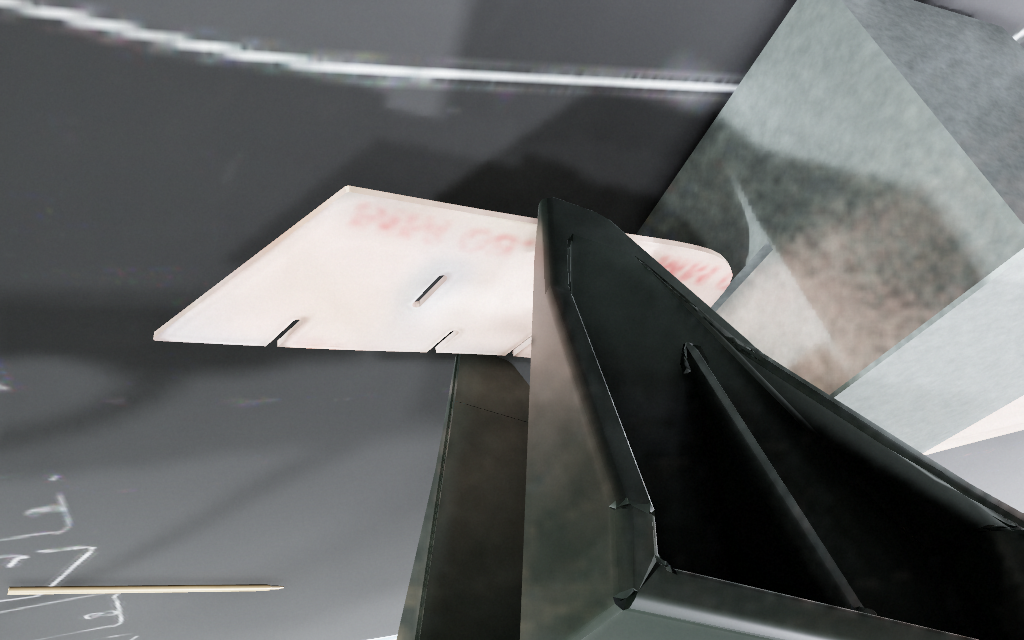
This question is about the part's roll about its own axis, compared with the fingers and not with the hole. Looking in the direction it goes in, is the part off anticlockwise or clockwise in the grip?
clockwise
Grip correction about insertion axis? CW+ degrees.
-4°
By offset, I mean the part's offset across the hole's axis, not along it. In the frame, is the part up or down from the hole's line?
It's down from the line in the frame.
